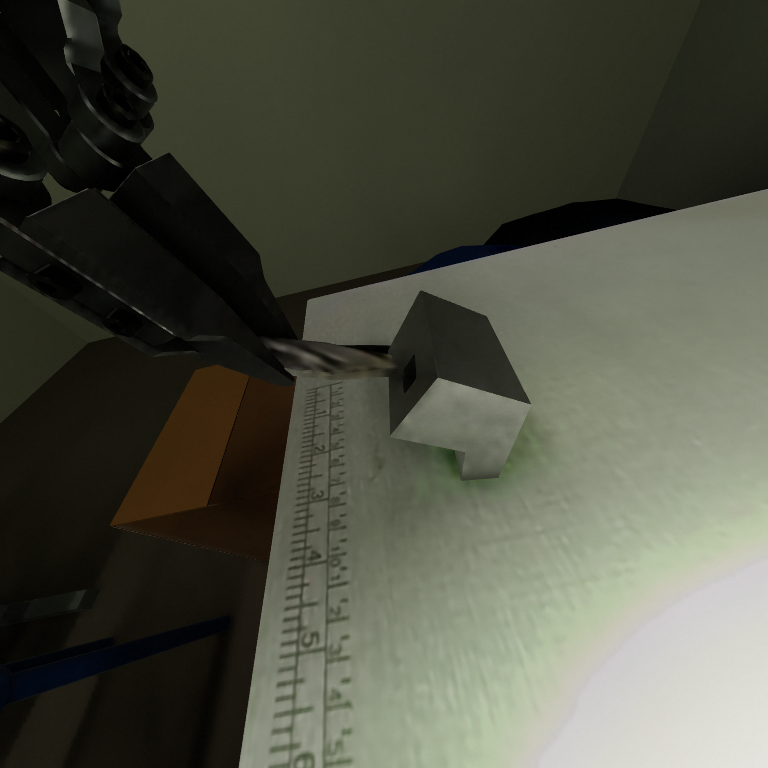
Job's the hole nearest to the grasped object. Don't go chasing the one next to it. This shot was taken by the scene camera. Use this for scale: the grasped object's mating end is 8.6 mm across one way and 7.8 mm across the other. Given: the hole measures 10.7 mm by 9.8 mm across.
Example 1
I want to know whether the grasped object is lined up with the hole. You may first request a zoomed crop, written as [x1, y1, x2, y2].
[290, 300, 440, 450]
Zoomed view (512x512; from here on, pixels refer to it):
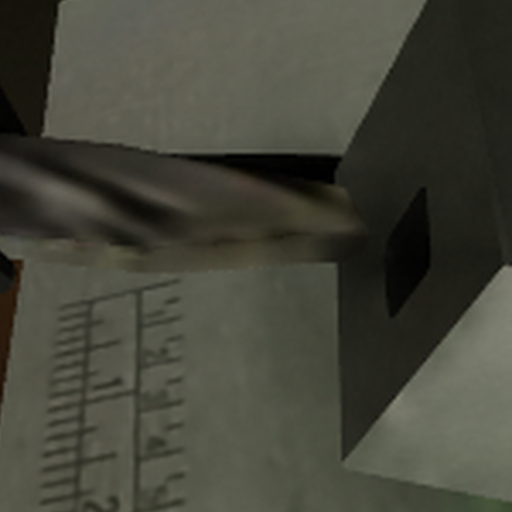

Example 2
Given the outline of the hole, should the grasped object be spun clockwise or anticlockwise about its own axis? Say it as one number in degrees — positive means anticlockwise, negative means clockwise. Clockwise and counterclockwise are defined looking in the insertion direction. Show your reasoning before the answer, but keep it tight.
Across its leading end, its midline runs from (366, 251) to (368, 225)
Matched to the hole, that would run from (367, 248) to (367, 228)
So it's rolled about 17° clockwise
Answer: +17

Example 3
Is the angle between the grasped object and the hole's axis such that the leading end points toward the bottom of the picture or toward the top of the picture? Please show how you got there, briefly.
Leading end at (367, 238)
30 mm back along its center line: (83, 200)
If it were straight, that would be at (84, 157)
The difference has a component of 42.4 px toward the bottom of the picture
At about 9.97 px/mm, that's 42.4 / 9.97 = 4.3 mm
Its back end leans asin(4.3 / 30) = 8° that way, so its leading end points toward the top of the picture
Answer: Up

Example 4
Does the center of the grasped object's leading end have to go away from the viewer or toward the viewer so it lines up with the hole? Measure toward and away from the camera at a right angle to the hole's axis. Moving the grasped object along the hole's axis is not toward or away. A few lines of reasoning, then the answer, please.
Leading end at (367, 238), hole at (406, 253)
Gap along the axis ≈ 1.1 mm
Pushed straight in, it lands at (376, 240)
Its miss has a component of 32.6 px away from the viewer
Scale that way ≈ 3.4 px/mm
Offset = 32.6 / 3.4 = 9.6 mm
Answer: Toward

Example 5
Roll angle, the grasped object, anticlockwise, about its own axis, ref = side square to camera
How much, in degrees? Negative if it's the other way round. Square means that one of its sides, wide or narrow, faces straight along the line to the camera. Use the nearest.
+29

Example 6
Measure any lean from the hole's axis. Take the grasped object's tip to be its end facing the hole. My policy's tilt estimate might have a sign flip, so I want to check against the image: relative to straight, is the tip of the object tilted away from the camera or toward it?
The tip is tilted toward the camera.

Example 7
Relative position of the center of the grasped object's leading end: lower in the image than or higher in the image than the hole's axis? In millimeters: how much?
Higher, 0.4 mm

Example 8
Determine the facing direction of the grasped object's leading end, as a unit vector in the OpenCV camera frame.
[0.99, 0.13, 0.08]

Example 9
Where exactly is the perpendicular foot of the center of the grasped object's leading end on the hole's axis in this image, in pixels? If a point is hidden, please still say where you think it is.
(396, 250)
